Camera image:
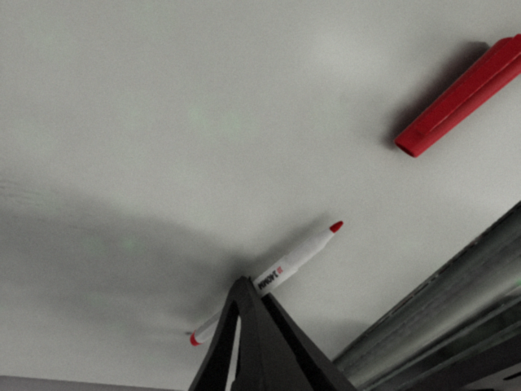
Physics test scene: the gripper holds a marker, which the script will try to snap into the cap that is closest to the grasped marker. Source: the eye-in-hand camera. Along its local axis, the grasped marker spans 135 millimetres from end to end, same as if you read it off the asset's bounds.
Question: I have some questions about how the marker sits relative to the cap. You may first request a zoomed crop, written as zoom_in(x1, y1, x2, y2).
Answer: zoom_in(250, 100, 470, 320)
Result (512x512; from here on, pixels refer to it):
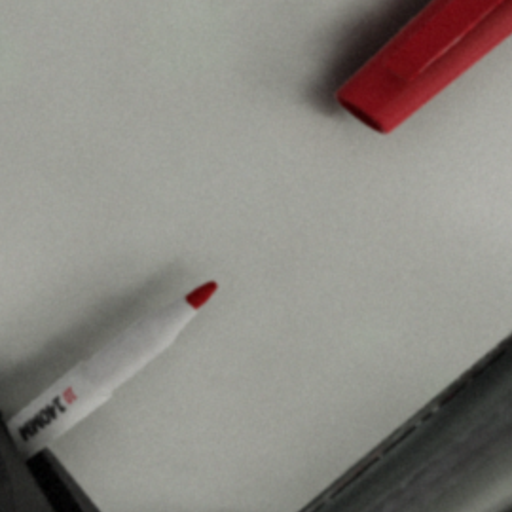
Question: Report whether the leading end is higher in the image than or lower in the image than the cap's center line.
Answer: lower
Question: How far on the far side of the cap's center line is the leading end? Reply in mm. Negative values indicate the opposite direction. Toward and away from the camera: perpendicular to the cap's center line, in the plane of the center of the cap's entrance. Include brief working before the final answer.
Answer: Leading end at (216, 282), cap at (359, 114)
Gap along the axis ≈ 38.5 mm
Pushed straight in, it lands at (389, 138)
Its miss has a component of 1.3 px away from the camera
Scale that way ≈ 0.99 px/mm
Offset = 1.3 / 0.99 = 1.3 mm
=> 1.3
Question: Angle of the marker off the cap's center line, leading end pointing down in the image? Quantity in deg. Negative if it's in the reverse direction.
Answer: 1
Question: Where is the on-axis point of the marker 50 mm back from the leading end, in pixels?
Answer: (54, 411)
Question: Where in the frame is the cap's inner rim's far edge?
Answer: (356, 117)
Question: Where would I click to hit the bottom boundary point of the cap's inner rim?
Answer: (383, 132)
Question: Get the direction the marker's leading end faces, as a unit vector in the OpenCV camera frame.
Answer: [0.64, -0.68, -0.37]
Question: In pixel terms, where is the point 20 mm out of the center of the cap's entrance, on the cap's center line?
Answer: (265, 197)
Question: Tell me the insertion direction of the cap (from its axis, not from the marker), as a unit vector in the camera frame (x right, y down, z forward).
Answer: [0.59, -0.69, -0.41]
